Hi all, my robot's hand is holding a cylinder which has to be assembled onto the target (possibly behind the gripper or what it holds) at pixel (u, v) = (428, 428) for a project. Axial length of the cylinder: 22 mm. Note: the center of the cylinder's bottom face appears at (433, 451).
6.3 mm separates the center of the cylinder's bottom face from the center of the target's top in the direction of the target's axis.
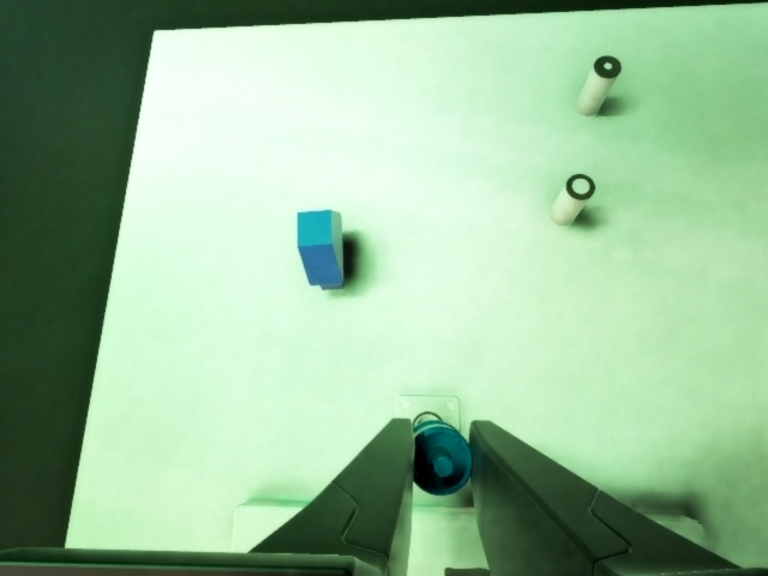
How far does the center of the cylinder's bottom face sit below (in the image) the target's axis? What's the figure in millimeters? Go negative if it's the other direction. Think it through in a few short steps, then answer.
Leading end at (433, 451), target at (428, 428)
Gap along the axis ≈ 6.3 mm
Pushed straight on, it lands at (433, 450)
Its miss has a component of 21.2 px toward the bottom of the picture
Scale that way ≈ 4.25 px/mm
Offset = 21.2 / 4.25 = 5.0 mm
Answer: 5.0
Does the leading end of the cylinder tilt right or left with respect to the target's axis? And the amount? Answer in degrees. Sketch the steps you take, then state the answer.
Leading end at (433, 451)
20 mm back along its center line: (442, 464)
If it were straight, that would be at (435, 457)
The difference has a component of 6.8 px right
At about 5.21 px/mm, that's 6.8 / 5.21 = 1.3 mm
Its rear end leans asin(1.3 / 20) = 4° that way, so its leading end points left
Answer: left, 4°
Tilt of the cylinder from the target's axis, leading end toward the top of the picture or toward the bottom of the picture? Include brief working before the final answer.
Leading end at (433, 451)
20 mm back along its center line: (442, 464)
If it were straight, that would be at (435, 457)
The difference has a component of 7.1 px toward the bottom of the picture
At about 5.49 px/mm, that's 7.1 / 5.49 = 1.3 mm
Its rear end leans asin(1.3 / 20) = 4° that way, so its leading end points toward the top of the picture
Answer: up
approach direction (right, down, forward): [0.08, 0.26, 0.96]
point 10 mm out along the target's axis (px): (428, 429)
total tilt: 5°
